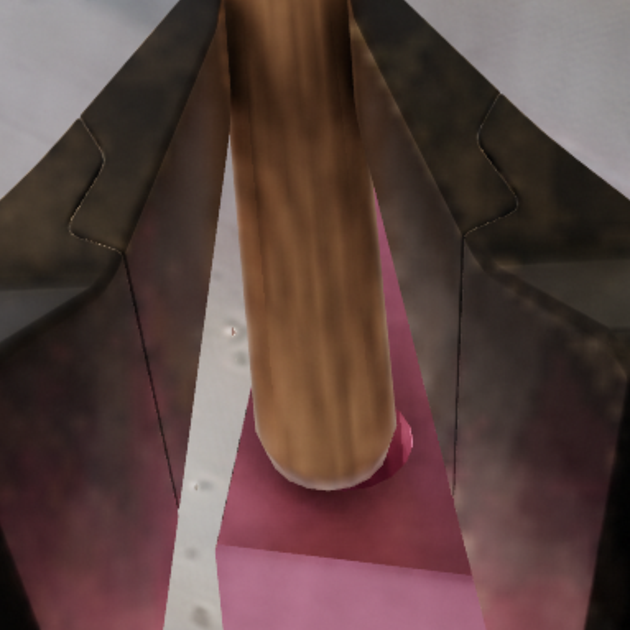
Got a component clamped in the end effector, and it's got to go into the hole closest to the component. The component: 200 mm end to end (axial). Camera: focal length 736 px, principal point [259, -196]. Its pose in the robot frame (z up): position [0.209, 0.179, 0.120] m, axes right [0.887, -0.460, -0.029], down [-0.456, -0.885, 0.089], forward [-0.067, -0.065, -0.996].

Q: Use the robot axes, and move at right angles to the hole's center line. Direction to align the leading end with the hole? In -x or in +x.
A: +x
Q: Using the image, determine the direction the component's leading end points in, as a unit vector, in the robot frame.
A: [-0.37, -0.93, -0.02]
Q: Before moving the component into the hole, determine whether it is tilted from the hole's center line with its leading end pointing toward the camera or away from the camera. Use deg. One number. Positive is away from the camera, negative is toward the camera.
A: 1
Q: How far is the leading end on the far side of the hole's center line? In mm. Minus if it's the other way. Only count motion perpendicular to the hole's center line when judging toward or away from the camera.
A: -5
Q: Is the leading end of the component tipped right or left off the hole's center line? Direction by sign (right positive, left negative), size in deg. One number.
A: 0
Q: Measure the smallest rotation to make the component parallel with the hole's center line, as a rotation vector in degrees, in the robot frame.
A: [-1, 0, 0]
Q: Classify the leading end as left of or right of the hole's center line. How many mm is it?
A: left, 2 mm
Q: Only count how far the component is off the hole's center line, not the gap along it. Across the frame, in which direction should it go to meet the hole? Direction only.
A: right
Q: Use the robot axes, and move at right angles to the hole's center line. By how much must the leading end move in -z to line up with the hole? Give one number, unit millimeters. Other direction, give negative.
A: 5
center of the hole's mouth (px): [341, 437]
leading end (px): [328, 451]
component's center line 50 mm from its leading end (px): [299, 143]
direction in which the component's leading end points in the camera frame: [0.10, 0.99, 0.10]
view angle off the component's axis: 43°
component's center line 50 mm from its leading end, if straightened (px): [301, 140]
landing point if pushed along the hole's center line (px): [330, 468]
